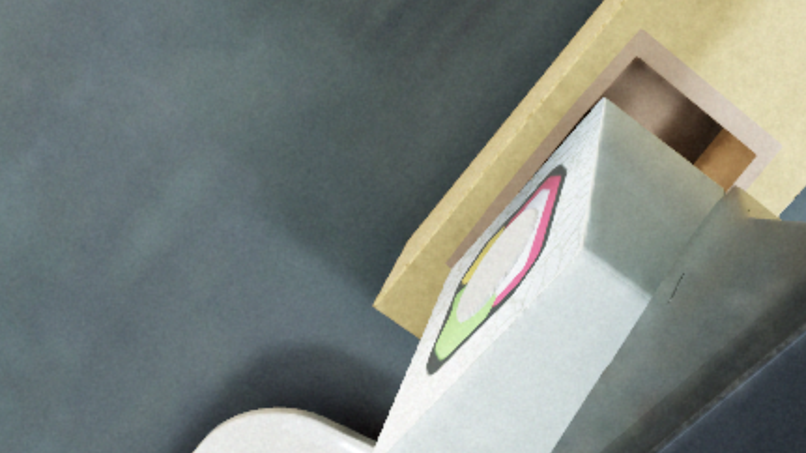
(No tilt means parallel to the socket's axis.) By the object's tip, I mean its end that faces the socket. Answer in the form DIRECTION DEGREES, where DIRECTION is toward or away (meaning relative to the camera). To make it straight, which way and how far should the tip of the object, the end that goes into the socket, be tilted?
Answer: away 10
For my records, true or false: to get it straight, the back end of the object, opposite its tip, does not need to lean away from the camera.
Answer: True
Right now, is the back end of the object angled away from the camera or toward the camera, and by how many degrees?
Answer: Away from the camera, 10 degrees
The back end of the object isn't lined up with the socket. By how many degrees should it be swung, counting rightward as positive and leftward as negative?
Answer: +7°
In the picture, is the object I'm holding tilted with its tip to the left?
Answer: No
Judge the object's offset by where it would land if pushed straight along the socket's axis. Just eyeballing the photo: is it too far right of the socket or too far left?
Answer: It's too far left.
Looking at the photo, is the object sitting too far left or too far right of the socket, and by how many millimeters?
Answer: Too far left, 4.9 mm
